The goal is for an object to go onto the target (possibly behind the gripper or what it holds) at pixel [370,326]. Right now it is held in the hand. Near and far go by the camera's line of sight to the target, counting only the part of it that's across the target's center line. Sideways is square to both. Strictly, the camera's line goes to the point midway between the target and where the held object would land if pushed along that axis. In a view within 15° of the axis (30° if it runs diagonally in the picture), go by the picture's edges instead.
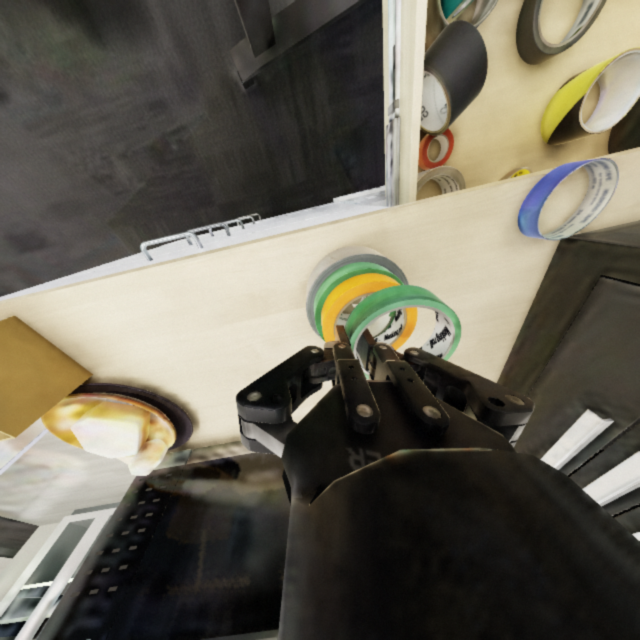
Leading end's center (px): (392, 330)
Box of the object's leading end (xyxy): [344, 284, 444, 364]
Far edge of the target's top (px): (388, 355)
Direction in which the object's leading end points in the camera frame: [-0.01, -0.55, 0.84]
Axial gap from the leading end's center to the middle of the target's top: 29.0 mm
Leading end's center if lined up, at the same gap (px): (378, 343)
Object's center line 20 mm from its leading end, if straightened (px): (402, 343)
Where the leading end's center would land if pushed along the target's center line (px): (382, 314)
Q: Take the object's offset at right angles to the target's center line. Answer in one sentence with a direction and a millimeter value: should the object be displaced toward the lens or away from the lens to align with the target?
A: It should be displaced 6.6 mm away from the lens.
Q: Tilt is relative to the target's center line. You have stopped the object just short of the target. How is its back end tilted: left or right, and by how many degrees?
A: Left, 3.6°
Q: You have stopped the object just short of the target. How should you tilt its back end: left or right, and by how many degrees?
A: Right, 3.6°
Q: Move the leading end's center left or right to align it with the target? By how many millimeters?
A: Left, 17.4 mm
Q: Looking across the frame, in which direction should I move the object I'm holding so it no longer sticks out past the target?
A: To the left.
